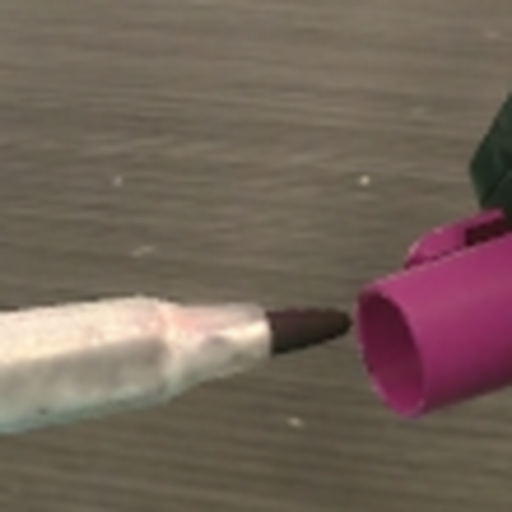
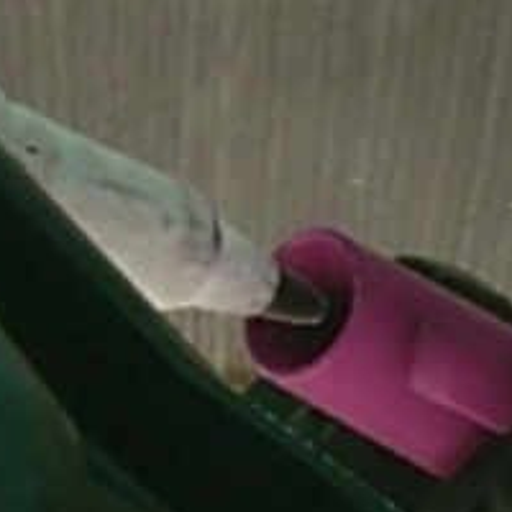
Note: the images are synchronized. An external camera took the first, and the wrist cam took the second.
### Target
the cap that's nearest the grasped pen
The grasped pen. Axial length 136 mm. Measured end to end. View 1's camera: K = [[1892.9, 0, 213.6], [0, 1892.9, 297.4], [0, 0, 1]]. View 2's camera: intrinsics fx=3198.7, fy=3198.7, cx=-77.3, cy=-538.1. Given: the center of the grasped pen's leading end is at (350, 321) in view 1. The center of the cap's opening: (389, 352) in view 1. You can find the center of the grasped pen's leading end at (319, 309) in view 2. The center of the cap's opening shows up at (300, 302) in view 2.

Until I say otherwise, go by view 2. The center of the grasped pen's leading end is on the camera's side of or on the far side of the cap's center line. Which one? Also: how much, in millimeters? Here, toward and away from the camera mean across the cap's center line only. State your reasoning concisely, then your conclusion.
View 2: leading end at (319, 309), cap at (300, 302)
View 1: leading end at (350, 321), cap at (389, 352)
Let g be the gap along the axis, d the offset away from view 2's camera, and s the offset downward in view 2
s ≈ -0.2 mm
In view 2 it looks -1.3 mm out along the axis: 0.74 g + 0.68 d = -1.3
In view 1 it looks 1.9 mm out along the axis: 0.91 g - 0.16 d - 0.38 s = 1.9
Solving: g = 1.4 mm, d = -3.4 mm
Final answer: 3.4 mm to the camera's side
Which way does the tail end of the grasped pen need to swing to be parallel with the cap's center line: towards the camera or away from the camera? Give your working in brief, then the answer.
If it were straight, the grasped pen would be seen about 47° from end-on
It's seen about 39° from end-on
Its tail end leans 47 - 39 = 8° towards the camera, so its leading end points away from the camera
Final answer: away
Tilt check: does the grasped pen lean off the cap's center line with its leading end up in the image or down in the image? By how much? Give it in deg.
5° up
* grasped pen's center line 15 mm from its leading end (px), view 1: (164, 348)
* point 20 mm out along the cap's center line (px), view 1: (148, 437)
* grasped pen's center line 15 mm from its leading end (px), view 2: (179, 251)
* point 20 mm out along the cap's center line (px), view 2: (96, 185)
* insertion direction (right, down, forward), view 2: [0.71, 0.50, 0.49]
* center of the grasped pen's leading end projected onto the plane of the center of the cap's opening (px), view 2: (334, 318)
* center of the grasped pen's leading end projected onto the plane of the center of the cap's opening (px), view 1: (367, 315)
